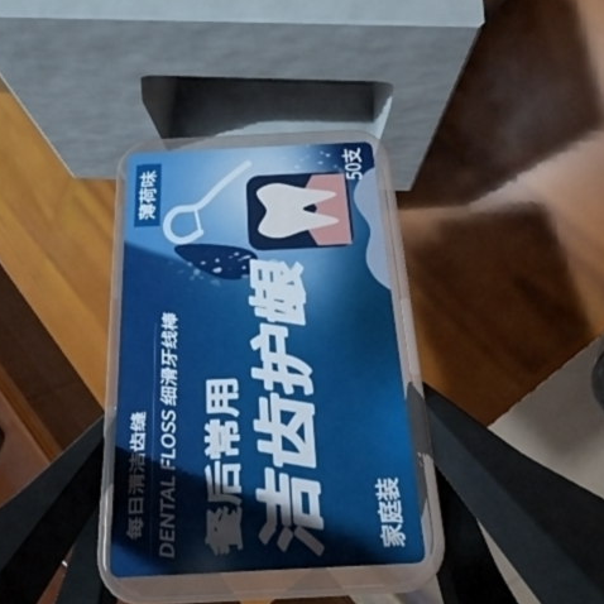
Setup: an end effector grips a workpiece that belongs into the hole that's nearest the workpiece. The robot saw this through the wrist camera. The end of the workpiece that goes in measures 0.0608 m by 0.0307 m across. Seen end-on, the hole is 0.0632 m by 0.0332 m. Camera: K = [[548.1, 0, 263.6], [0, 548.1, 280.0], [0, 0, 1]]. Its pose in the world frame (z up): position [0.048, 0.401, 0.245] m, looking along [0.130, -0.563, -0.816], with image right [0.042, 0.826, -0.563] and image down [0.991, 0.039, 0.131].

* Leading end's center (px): (252, 165)
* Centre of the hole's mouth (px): (265, 120)
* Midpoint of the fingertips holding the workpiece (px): (267, 415)
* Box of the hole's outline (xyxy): [132, 74, 397, 158]
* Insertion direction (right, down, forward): [0.07, -0.94, 0.33]
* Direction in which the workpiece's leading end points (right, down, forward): [-0.06, -0.94, 0.34]
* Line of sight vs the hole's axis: 55°
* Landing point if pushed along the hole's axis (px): (257, 102)
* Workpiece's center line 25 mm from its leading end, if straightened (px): (244, 261)

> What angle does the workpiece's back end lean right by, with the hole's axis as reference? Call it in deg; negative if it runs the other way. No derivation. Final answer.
7

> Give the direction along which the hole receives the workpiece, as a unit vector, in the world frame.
[-0.89, -0.17, -0.43]

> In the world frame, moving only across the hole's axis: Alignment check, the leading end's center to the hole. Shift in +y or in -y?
-y

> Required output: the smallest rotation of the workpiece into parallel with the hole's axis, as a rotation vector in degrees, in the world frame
[3, -3, -5]

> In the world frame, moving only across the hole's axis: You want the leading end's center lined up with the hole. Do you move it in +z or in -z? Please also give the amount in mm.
6 mm -z

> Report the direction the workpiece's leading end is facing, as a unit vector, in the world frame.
[-0.89, -0.27, -0.37]

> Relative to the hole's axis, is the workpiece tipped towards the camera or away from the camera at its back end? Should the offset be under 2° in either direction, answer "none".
none

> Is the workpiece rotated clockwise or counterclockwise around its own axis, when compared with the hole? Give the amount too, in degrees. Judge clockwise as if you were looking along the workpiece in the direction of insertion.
1° clockwise

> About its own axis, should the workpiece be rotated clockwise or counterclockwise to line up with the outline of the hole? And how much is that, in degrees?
1° counterclockwise

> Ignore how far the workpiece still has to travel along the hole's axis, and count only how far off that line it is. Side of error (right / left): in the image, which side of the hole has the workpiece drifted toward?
Left

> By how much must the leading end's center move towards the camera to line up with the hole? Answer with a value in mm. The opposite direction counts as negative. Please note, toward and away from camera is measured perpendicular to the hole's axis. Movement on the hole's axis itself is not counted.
-7

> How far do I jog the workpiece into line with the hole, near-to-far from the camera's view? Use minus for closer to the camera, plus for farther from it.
+7 mm
